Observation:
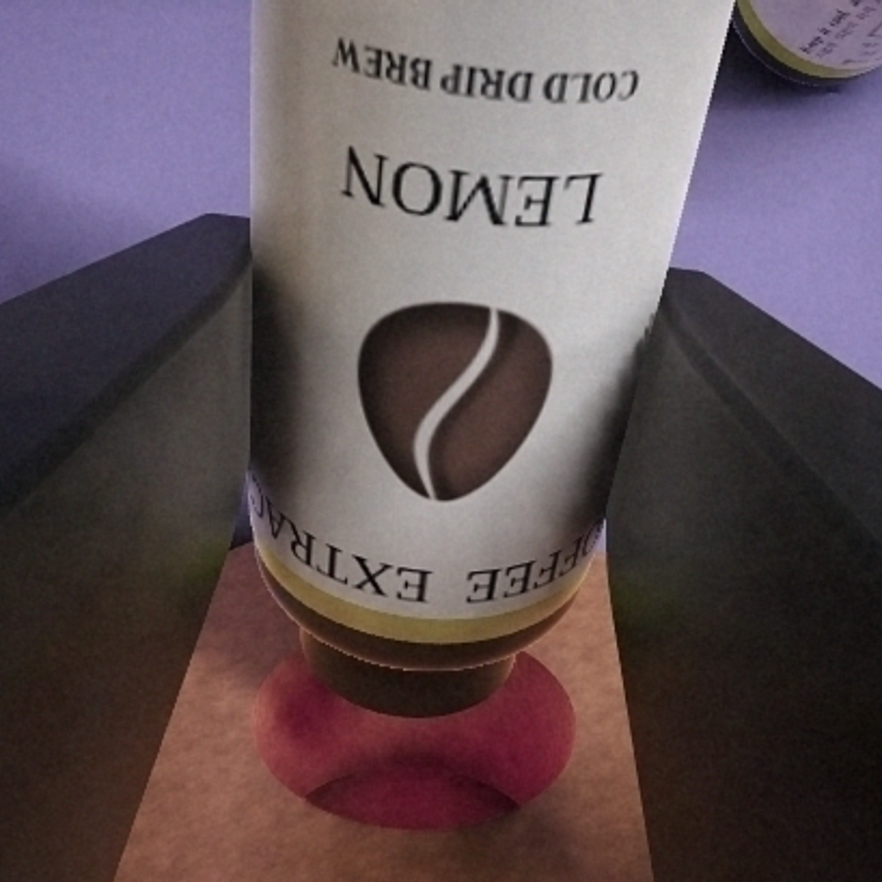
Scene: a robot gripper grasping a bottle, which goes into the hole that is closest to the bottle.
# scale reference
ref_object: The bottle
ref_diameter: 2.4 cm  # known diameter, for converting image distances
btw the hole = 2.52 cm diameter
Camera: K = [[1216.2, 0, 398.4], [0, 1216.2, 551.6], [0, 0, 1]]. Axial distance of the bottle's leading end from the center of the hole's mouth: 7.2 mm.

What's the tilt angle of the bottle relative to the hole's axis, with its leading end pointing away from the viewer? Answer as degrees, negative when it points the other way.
9

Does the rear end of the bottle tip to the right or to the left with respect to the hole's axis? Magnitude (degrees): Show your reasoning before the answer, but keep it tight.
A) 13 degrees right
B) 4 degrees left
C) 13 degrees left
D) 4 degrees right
Leading end at (408, 637)
30 mm back along its center line: (454, 270)
If it were straight, that would be at (421, 239)
The difference has a component of 33.8 px to the right
At about 16.67 px/mm, that's 33.8 / 16.67 = 2.0 mm
Its rear end leans asin(2.0 / 30) = 4° that way, so its leading end points to the left
=> D

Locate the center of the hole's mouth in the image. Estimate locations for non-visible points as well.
(414, 713)

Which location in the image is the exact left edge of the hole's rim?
(251, 707)

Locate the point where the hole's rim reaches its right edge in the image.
(577, 719)

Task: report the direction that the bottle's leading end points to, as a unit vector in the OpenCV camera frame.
[-0.08, 0.76, 0.64]

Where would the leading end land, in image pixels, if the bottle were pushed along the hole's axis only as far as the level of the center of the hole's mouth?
(406, 713)

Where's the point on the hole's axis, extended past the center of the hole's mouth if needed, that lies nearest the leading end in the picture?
(416, 637)
